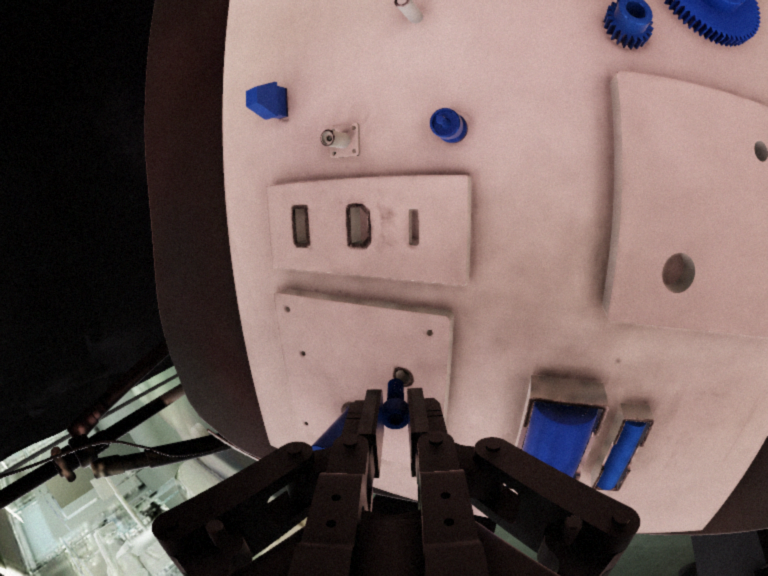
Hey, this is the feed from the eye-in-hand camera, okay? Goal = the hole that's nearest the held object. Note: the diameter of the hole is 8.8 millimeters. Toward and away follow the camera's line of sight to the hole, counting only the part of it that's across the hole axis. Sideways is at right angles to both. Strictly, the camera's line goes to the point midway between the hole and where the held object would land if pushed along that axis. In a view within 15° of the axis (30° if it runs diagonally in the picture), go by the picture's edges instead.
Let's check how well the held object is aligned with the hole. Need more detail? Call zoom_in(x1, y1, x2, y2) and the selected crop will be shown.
zoom_in(330, 350, 430, 450)
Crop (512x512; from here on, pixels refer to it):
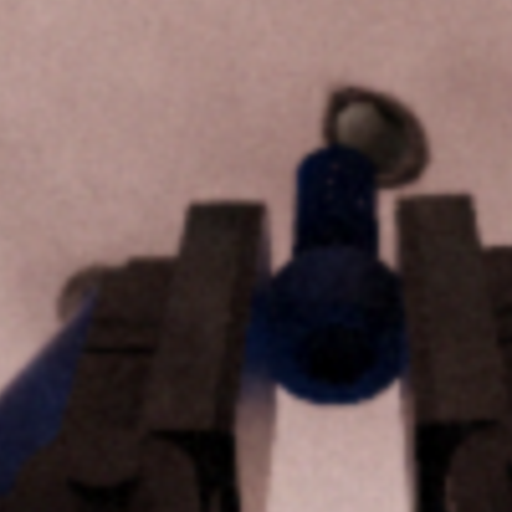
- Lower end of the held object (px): [336, 175]
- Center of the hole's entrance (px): [372, 139]
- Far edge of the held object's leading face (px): [317, 204]
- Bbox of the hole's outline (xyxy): [335, 103, 411, 174]
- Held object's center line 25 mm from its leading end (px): [335, 333]
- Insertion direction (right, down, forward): [0.42, -0.28, 0.87]
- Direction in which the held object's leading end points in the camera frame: [0.03, -0.31, 0.95]
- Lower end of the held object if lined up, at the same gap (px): [329, 195]
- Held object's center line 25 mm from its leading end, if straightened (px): [226, 316]
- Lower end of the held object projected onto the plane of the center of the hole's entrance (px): [379, 119]
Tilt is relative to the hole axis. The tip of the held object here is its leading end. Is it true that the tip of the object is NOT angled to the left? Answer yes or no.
no
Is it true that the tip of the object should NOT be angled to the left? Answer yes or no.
yes
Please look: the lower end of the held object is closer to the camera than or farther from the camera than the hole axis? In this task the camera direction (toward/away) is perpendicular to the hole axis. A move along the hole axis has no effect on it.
Closer
